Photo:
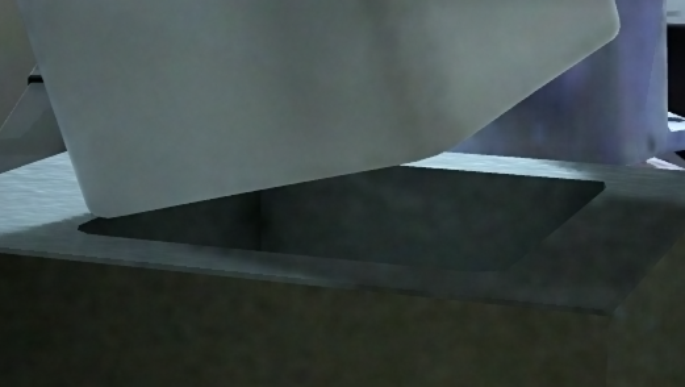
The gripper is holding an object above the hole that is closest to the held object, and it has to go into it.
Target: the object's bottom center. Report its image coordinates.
(365, 125)

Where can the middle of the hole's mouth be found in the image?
(358, 205)

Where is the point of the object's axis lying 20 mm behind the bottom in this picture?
(330, 13)

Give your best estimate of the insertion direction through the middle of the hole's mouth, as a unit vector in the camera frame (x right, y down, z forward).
[-0.01, 0.97, 0.23]

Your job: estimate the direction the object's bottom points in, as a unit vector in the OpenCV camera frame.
[0.30, 0.93, 0.22]

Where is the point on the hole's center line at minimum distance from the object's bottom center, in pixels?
(358, 121)

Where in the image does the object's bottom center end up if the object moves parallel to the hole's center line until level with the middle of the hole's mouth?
(364, 210)

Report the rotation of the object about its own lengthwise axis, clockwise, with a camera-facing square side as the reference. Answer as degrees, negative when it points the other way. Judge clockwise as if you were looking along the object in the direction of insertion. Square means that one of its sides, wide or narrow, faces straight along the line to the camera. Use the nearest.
34

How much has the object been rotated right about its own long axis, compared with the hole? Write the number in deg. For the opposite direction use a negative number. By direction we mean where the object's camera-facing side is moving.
-11

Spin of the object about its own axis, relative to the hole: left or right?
Left

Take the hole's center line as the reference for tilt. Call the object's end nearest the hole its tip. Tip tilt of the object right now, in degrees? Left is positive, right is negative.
-18°

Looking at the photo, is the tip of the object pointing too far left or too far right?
It's pointing too far right.

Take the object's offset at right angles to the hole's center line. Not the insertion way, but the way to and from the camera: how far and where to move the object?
4.1 mm farther from the camera
